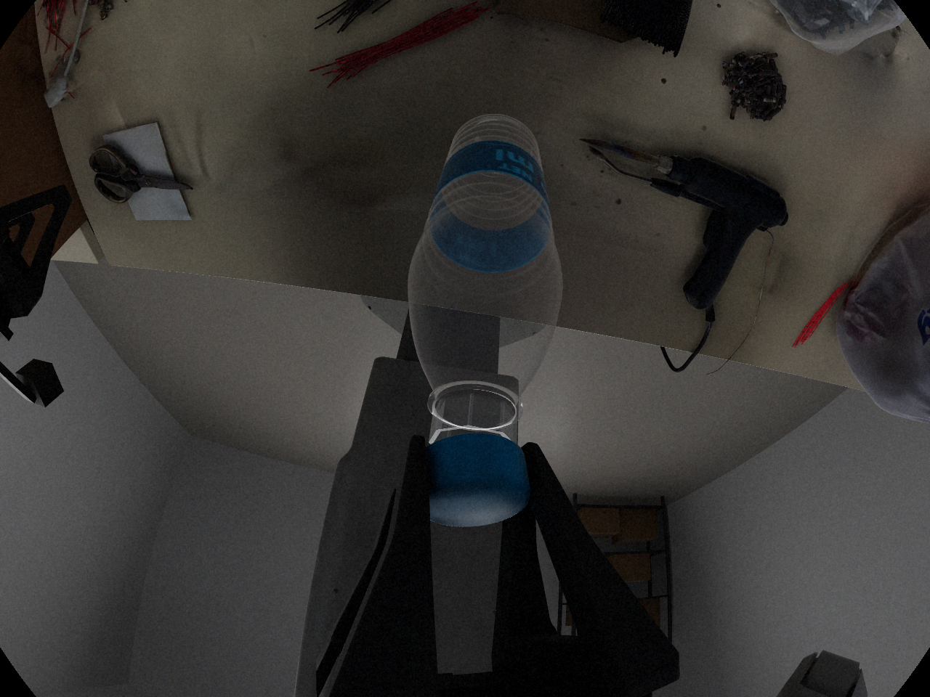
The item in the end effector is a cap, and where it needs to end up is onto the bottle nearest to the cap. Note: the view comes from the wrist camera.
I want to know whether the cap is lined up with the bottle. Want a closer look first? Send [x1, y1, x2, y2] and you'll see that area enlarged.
[370, 390, 560, 580]
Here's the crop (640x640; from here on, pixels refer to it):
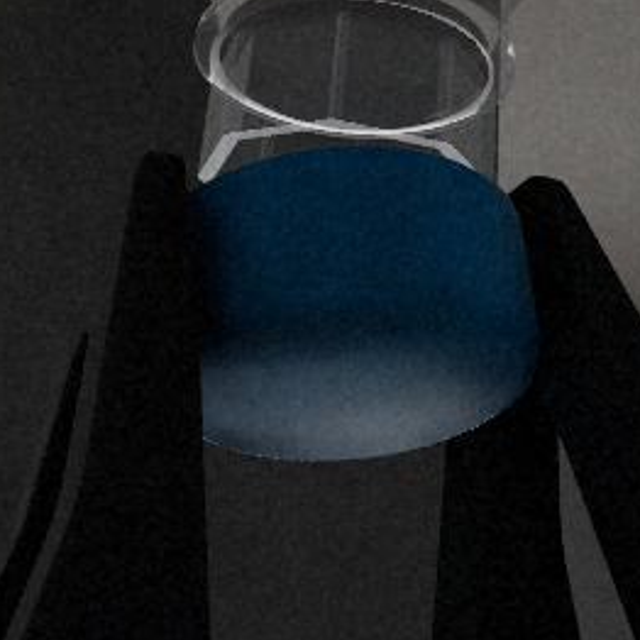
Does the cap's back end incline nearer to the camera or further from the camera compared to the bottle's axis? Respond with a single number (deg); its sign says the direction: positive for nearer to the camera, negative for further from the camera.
11
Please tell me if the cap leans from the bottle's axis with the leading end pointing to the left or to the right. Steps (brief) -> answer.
Leading end at x=336, y=250
10 mm back along its center line: x=345, y=349
If it were straight, that would be at x=326, y=357
The difference has a component of 18.2 px to the right
At about 11.83 px/mm, that's 18.2 / 11.83 = 1.5 mm
Its back end leans asin(1.5 / 10) = 9° that way, so its leading end points to the left
Answer: Left
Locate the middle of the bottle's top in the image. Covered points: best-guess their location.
x=344, y=184
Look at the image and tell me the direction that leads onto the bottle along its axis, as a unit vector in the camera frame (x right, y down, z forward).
[0.09, -0.78, 0.61]
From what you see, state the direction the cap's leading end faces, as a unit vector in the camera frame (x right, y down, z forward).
[-0.07, -0.65, 0.75]
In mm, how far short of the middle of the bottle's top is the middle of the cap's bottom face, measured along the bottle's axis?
6.8 mm
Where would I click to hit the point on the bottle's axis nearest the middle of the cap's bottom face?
x=338, y=253
